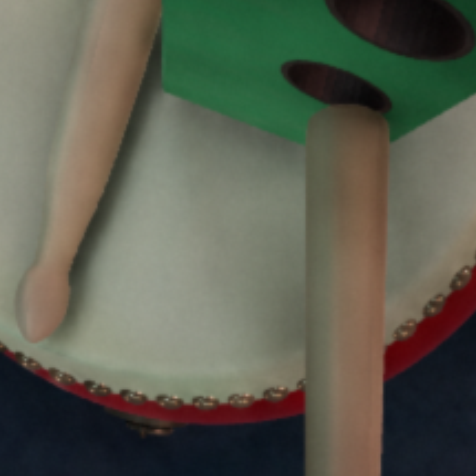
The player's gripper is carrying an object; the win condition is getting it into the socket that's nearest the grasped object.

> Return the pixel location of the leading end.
(348, 113)
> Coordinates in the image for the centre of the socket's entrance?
(336, 89)
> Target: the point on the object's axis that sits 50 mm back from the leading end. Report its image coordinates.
(344, 373)
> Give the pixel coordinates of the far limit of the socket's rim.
(333, 104)
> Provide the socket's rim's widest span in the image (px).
104 px
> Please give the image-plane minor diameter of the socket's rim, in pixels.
33 px
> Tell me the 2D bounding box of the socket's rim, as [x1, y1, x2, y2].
[287, 63, 385, 111]
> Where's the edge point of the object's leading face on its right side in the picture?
(385, 115)
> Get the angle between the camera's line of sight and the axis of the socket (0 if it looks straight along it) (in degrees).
73°
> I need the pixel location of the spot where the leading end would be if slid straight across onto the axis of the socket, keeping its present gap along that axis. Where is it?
(333, 102)
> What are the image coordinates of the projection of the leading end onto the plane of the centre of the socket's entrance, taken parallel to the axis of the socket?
(351, 100)
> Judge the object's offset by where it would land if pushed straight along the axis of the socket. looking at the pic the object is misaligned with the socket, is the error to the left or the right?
to the right
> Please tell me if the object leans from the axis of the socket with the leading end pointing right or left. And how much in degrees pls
left, 15°
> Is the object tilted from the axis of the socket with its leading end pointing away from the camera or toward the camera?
away
